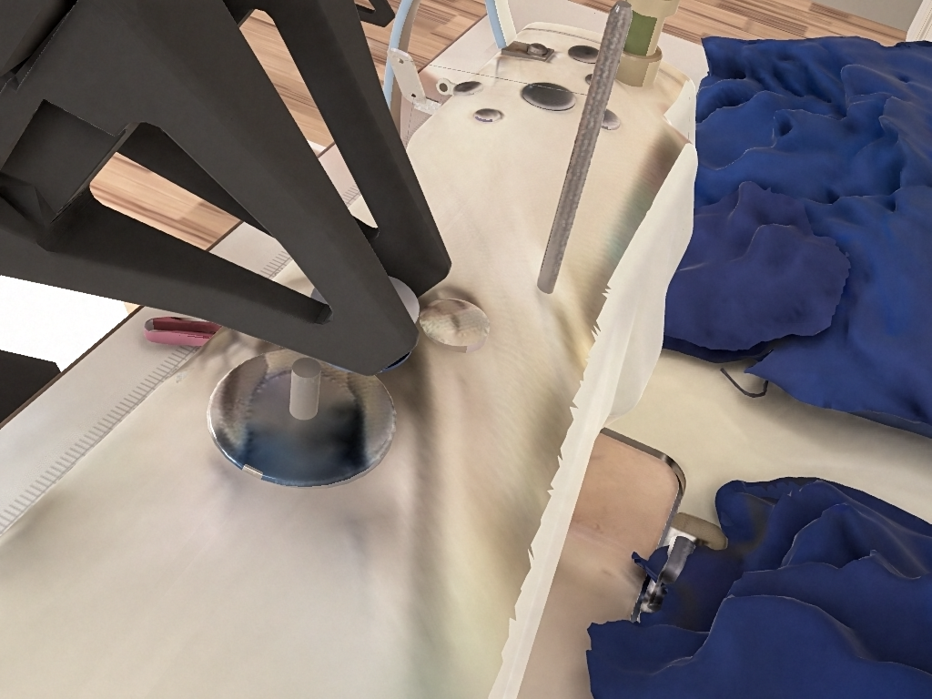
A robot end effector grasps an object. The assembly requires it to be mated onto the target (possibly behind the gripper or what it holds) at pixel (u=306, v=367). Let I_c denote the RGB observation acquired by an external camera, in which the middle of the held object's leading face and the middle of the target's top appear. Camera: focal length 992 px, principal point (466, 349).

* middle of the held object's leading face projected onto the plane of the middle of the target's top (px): (359, 348)
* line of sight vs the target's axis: 45 deg
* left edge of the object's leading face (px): (307, 331)
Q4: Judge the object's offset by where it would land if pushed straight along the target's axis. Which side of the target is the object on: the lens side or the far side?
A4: the far side
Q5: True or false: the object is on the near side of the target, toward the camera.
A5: False
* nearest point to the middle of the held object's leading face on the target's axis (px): (307, 355)
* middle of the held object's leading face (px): (361, 336)
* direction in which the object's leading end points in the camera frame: [-0.16, 0.72, 0.67]
